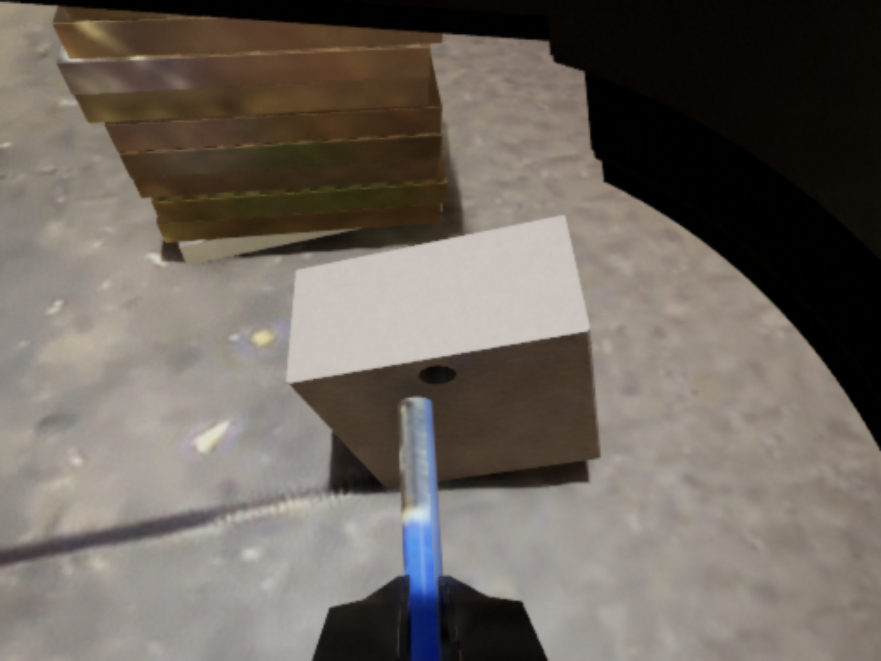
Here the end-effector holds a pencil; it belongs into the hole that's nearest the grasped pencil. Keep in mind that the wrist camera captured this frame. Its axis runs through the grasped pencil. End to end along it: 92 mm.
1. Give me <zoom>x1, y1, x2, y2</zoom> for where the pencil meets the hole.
<zoom>320, 280, 560, 520</zoom>
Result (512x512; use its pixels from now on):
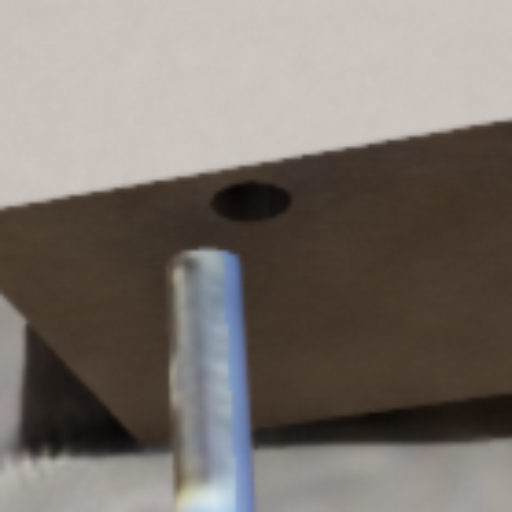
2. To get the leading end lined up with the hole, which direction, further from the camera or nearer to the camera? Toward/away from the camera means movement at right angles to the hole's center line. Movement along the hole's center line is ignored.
Nearer
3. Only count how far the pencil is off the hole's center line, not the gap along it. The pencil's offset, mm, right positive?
-5.7 mm
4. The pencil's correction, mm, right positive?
5.7 mm
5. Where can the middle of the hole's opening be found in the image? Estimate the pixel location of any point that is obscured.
(251,202)
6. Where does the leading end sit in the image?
(203,264)
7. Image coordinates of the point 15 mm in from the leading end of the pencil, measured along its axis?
(209,392)
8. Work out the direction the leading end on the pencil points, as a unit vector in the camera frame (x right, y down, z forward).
[-0.06, -0.86, 0.51]
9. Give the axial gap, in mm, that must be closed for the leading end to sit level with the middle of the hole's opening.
5.2 mm
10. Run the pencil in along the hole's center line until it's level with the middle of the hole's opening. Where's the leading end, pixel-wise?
(202,224)
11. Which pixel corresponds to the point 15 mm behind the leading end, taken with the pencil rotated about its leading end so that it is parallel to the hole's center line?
(208,389)
